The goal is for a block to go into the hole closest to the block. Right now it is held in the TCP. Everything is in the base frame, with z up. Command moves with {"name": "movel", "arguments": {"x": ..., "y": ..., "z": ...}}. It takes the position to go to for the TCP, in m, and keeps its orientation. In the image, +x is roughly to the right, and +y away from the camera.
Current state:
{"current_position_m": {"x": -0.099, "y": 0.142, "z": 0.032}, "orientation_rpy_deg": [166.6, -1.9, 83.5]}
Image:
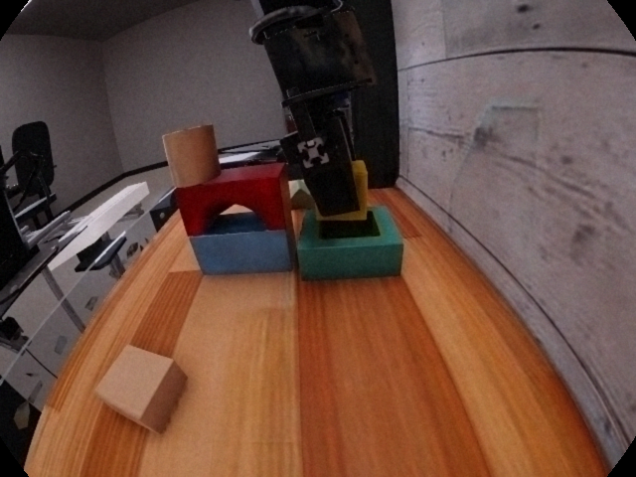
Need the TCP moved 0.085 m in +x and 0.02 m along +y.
{"name": "movel", "arguments": {"x": -0.014, "y": 0.162, "z": 0.032}}
